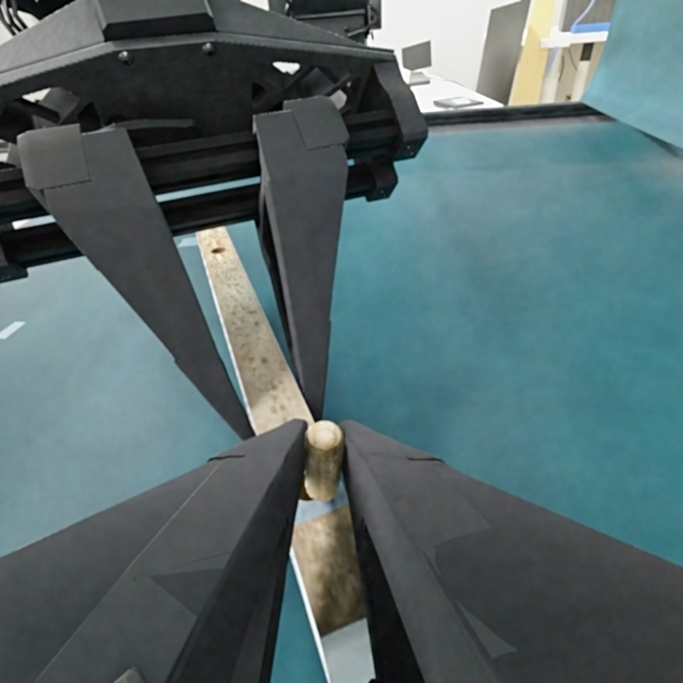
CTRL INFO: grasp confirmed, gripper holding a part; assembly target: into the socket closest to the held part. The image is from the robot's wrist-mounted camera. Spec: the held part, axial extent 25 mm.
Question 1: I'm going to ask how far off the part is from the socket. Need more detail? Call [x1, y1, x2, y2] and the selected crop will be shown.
[200, 370, 380, 550]
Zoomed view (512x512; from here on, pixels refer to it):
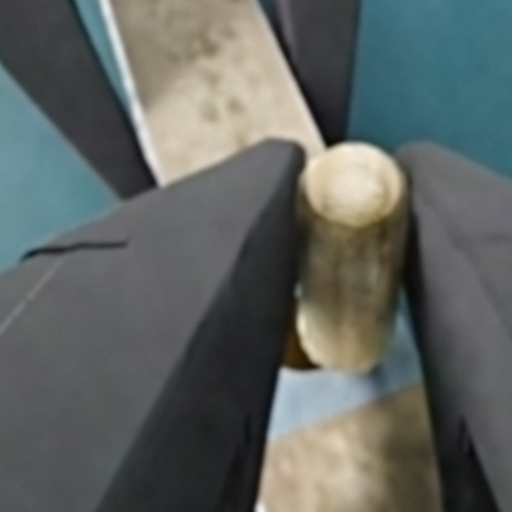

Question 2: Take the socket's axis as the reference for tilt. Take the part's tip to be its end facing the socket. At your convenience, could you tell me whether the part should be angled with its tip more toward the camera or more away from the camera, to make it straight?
Toward

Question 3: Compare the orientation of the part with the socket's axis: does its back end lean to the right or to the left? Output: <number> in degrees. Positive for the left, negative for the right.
-4

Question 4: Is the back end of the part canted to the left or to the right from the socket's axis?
Right

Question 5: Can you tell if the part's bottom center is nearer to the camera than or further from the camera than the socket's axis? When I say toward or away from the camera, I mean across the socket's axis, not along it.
Nearer
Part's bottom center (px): (348, 335)
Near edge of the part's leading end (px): (356, 381)
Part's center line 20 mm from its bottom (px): (352, 218)
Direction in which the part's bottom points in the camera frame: [-0.05, 0.68, 0.74]
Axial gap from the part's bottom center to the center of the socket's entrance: 2.9 mm
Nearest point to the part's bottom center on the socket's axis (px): (303, 312)
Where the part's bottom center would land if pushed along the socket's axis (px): (351, 355)
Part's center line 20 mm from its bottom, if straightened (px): (323, 175)
